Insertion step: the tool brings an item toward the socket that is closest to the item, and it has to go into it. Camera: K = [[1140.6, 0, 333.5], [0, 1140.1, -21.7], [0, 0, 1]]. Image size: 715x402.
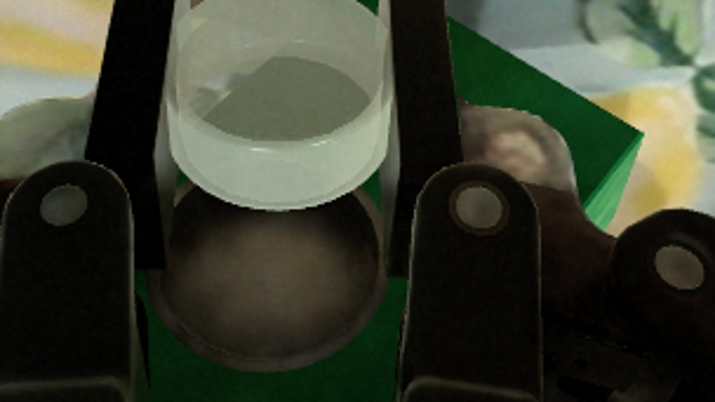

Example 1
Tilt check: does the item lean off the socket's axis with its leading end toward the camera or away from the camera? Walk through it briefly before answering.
If it were straight, the item would be seen about 36° from end-on
It's seen about 43° from end-on
Its rear end leans 43 - 36 = 7° away from the camera, so its leading end points toward the camera
Answer: Toward

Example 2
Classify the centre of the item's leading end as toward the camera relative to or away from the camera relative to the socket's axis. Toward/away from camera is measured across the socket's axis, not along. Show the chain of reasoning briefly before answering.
Leading end at [280, 124], socket at [268, 253]
Gap along the axis ≈ 27.3 mm
Pushed straight in, it lands at [282, 240]
Its miss has a component of 11.8 px away from the camera
Scale that way ≈ 6.36 px/mm
Offset = 11.8 / 6.36 = 1.9 mm
Answer: Away
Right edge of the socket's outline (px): [379, 248]
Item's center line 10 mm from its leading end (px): [279, 65]
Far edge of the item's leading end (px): [277, 47]
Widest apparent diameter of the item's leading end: 229 px
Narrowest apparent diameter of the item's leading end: 168 px
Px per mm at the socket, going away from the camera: 6.4
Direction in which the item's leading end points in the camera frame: [-0.02, 0.77, 0.64]
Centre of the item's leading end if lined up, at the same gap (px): [263, 138]
